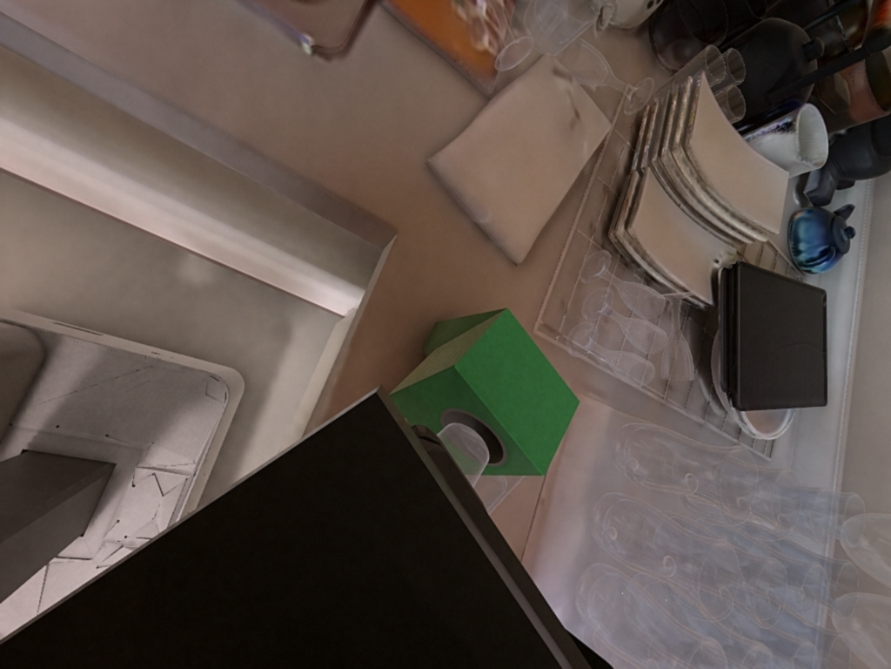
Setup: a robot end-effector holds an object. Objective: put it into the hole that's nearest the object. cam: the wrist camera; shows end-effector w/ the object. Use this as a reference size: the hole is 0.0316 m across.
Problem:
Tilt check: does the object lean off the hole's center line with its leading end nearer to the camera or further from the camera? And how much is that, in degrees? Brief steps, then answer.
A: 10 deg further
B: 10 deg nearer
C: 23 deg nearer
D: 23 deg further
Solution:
Leading end at x=466, y=444
10 mm back along its center line: x=454, y=458
If it were straight, that would be at x=454, y=461
The difference has a component of 1.6 px nearer to the camera
At about 0.94 px/mm, that's 1.6 / 0.94 = 1.7 mm
Its tail end leans asin(1.7 / 10) = 10° that way, so its leading end points further from the camera
Answer: A
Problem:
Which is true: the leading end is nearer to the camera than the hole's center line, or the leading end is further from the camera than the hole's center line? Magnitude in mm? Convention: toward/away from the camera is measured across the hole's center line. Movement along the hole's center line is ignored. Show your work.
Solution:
Leading end at x=466, y=444, hole at x=472, y=437
Gap along the axis ≈ 2.2 mm
Pushed straight in, it lands at x=469, y=440
Its miss has a component of 3.9 px further from the camera
Scale that way ≈ 1.03 px/mm
Offset = 3.9 / 1.03 = 3.8 mm
Answer: Further, 3.8 mm
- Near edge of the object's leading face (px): x=476, y=430
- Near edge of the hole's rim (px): x=482, y=423
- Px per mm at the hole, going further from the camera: 1.0
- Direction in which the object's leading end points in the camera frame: [0.56, -0.40, 0.72]
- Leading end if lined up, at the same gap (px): x=469, y=441
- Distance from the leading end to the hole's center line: 3.8 mm
